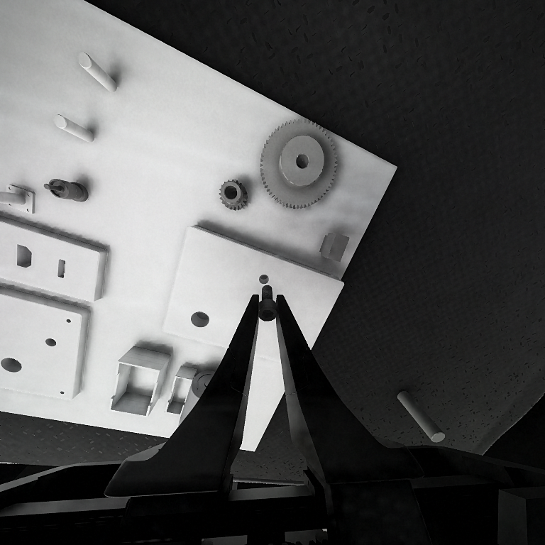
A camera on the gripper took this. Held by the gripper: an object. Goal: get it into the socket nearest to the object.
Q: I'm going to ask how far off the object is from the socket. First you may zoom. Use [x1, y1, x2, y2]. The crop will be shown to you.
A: [210, 230, 310, 330]
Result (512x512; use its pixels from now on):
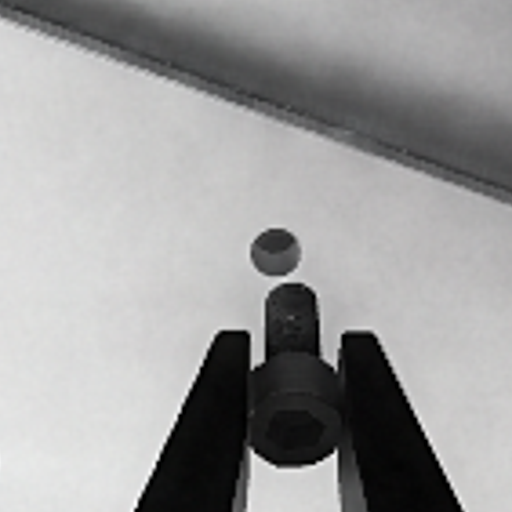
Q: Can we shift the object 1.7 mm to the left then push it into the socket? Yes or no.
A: No. Swing the object's rear end 2° to the right and 12° toward the viewer, pivoting on its leading end. Then make that move, and slide it straight in.
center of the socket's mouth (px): (276, 253)
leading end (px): (291, 301)
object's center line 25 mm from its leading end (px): (294, 413)
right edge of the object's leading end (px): (317, 299)
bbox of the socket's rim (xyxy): [251, 229, 301, 276]
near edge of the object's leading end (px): (289, 279)
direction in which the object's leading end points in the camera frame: [-0.05, -0.47, 0.88]
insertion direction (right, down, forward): [-0.07, -0.27, 0.96]
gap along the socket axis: 25.3 mm
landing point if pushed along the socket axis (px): (285, 250)
